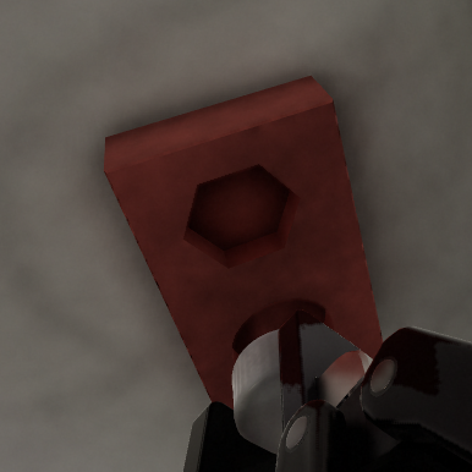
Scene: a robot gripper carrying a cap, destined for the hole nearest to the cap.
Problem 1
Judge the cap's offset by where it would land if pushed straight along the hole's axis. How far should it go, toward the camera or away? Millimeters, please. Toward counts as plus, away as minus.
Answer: -5.1 mm
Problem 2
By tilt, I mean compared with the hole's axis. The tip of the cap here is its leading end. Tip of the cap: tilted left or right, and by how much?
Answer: Right by 7°
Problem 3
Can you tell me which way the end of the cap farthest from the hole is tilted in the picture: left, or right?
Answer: Left
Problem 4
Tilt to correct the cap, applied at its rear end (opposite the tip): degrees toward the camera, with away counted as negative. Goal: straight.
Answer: -7°
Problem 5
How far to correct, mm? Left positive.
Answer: -1.8 mm
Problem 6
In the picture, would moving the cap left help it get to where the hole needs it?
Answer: No
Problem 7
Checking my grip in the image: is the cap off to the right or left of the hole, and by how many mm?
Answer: Left, 1.8 mm
